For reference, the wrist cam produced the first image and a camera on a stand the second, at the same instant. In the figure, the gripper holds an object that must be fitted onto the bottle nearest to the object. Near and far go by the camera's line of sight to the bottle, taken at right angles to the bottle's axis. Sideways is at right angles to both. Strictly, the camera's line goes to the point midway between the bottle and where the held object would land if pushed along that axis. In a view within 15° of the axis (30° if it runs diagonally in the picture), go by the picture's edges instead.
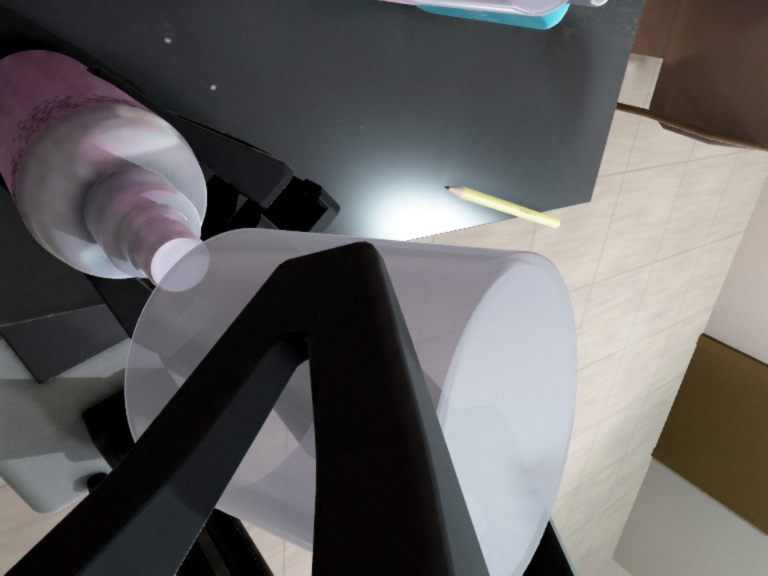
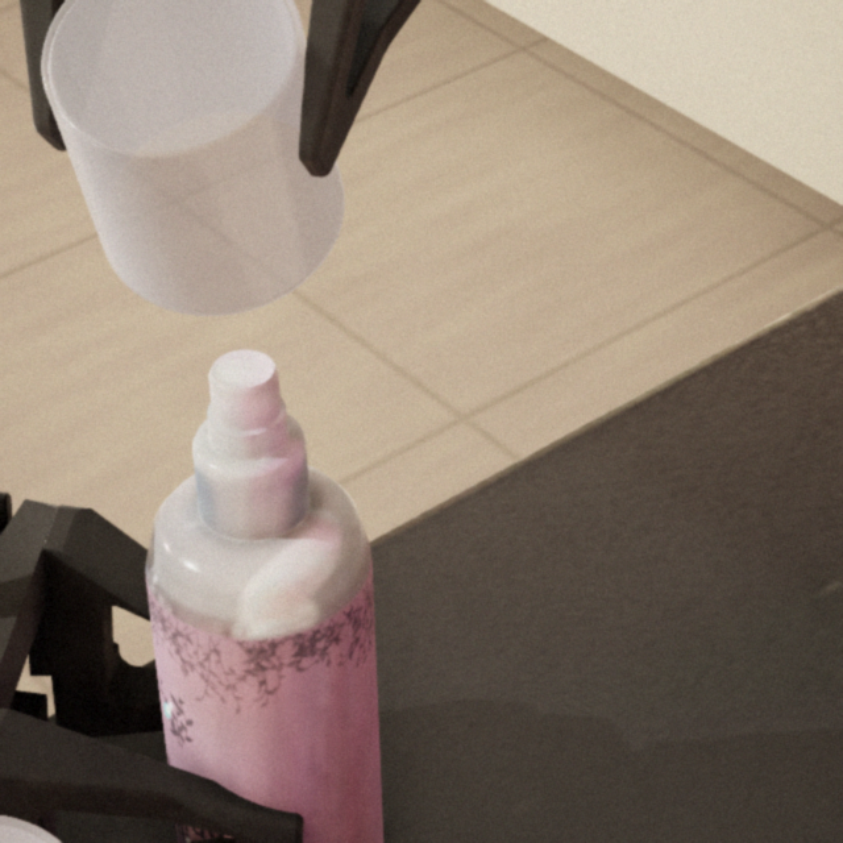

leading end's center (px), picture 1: (249, 361)
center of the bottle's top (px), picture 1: (180, 265)
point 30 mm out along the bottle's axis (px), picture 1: (234, 324)
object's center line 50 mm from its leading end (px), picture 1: (487, 423)
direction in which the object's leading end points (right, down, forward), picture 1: [-0.81, -0.10, 0.58]
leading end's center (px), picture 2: (222, 211)
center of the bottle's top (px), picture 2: (243, 368)
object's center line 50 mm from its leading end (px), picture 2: (175, 62)
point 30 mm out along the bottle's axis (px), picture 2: (232, 253)
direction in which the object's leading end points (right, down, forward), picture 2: [0.10, 0.48, 0.87]
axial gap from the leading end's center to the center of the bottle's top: 38 mm
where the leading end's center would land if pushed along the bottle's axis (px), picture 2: (236, 359)
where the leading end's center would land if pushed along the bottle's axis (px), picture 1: (178, 279)
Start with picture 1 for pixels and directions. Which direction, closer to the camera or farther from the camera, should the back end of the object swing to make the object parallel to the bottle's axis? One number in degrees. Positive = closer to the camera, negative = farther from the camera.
-4
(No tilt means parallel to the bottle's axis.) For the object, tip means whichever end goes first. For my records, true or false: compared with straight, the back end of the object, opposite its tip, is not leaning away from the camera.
True
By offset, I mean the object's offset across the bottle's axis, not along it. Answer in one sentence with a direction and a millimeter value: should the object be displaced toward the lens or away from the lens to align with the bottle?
It should be displaced 3 mm toward the lens.
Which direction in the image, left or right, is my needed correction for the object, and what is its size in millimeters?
Right, 3 mm
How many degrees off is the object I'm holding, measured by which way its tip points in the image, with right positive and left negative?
-23°
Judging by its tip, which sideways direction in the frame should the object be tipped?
Right
